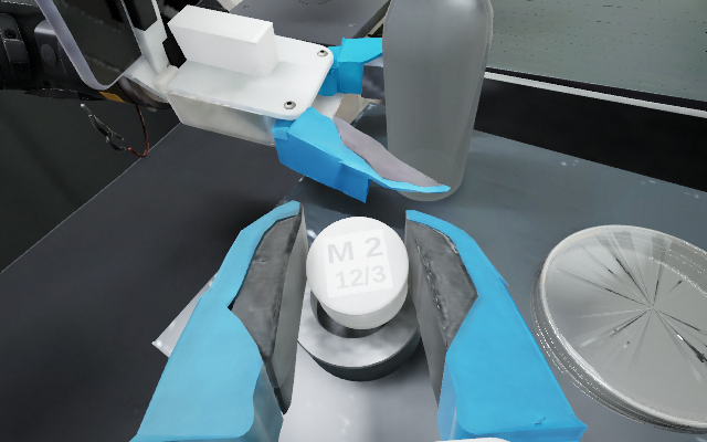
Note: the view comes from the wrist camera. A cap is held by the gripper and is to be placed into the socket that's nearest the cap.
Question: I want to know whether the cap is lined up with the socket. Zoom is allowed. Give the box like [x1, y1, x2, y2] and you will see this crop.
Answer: [250, 180, 450, 380]
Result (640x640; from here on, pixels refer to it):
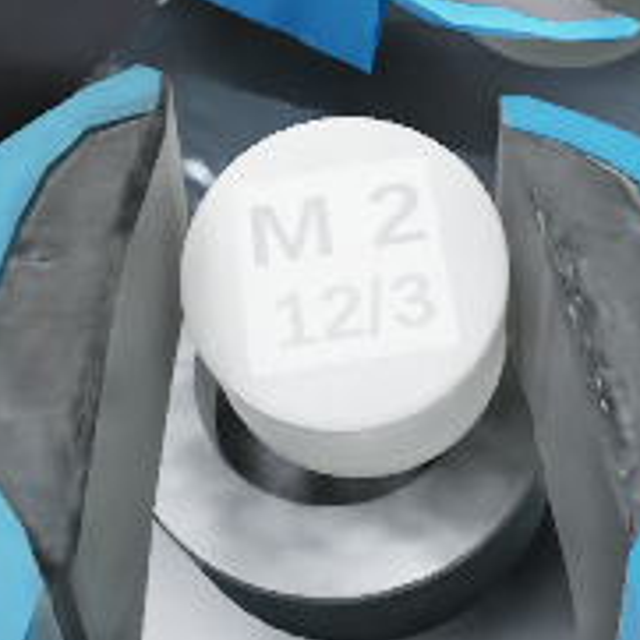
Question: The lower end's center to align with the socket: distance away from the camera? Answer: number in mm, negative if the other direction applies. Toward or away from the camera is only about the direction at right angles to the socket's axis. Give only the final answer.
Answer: 1.9
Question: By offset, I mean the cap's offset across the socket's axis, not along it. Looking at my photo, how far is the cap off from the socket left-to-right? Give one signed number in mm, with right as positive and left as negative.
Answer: +5.0 mm
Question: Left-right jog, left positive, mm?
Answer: 5.0 mm
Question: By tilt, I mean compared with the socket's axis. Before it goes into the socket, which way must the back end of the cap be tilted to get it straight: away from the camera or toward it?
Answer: The back end must be tilted 9° away from the camera.
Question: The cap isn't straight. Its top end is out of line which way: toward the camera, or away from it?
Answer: toward
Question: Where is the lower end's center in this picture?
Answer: (359, 325)
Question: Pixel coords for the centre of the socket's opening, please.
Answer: (333, 360)
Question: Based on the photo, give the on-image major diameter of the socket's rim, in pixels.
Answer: 287 px
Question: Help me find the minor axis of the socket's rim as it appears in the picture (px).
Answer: 267 px
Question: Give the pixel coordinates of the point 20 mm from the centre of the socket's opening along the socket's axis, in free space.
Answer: (315, 302)
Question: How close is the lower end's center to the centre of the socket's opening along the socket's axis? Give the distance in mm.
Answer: 13.1 mm
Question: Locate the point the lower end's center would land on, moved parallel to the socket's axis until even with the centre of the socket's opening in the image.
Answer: (368, 362)
